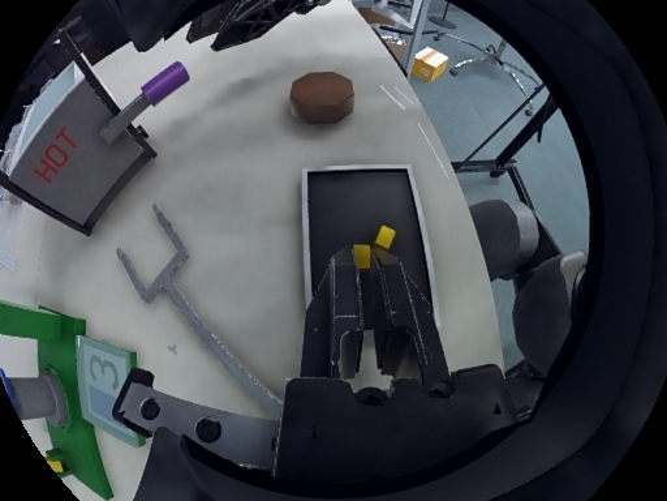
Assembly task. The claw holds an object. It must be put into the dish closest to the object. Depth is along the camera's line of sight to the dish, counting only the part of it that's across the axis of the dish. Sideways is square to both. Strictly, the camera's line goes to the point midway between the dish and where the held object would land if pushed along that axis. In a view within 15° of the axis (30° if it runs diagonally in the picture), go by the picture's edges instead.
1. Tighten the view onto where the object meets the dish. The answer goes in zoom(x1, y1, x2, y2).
zoom(170, 120, 520, 470)
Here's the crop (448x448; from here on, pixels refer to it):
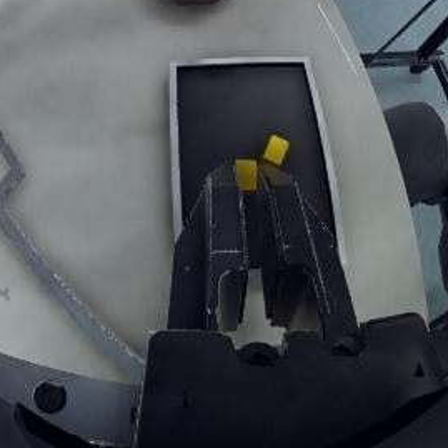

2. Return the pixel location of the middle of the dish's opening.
(254, 154)

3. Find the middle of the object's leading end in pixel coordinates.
(244, 179)

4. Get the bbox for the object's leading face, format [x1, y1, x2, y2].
[233, 164, 256, 195]

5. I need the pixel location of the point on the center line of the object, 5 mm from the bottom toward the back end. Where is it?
(245, 177)

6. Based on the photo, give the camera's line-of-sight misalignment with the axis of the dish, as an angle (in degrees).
21

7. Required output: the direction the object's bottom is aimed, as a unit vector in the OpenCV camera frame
[0.04, 0.20, 0.98]

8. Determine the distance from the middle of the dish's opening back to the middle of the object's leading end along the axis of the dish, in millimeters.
5

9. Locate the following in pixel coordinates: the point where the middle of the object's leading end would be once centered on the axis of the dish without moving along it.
(256, 149)

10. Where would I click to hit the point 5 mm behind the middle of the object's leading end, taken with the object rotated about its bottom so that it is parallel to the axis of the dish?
(246, 175)

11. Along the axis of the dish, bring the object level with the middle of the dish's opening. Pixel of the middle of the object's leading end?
(242, 183)

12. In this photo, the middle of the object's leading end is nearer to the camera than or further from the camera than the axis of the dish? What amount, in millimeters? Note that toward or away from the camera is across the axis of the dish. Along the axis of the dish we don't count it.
12 mm nearer

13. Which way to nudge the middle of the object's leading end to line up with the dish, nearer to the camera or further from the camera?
Further

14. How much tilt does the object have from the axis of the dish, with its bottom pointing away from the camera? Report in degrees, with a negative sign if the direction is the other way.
6

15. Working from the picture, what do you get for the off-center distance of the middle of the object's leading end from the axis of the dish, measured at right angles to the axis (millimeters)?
12
